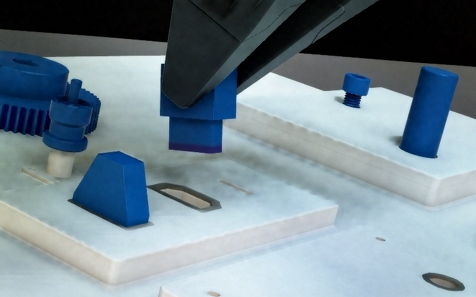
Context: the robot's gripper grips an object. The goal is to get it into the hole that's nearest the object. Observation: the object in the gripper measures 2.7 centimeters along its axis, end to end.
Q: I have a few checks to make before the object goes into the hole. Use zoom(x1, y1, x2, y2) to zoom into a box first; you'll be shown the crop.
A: zoom(90, 70, 260, 240)
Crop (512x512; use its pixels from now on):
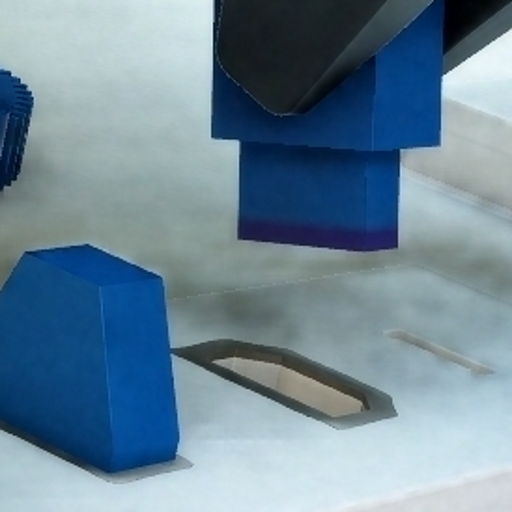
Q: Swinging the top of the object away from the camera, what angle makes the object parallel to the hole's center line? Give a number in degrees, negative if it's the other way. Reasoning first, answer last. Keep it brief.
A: If it were straight, the object would be seen about 75° from end-on
It's seen about 84° from end-on
Its top leans 84 - 75 = 9° further from the camera, so its bottom points nearer to the camera
Answer: -9
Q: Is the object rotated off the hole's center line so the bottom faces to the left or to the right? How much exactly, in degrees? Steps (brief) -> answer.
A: Bottom at (322, 243)
10 mm back along its center line: (325, 147)
If it were straight, that would be at (343, 151)
The difference has a component of 19.2 px to the left
At about 9.71 px/mm, that's 19.2 / 9.71 = 2.0 mm
Its top leans asin(2.0 / 10) = 12° that way, so its bottom points to the right
Answer: Right, 12°
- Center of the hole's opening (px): (294, 380)
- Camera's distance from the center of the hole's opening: 33.3 cm
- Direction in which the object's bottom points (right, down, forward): [-0.03, 0.99, 0.10]
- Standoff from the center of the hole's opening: 15.3 mm
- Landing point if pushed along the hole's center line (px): (291, 379)
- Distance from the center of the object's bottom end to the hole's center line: 0.3 mm
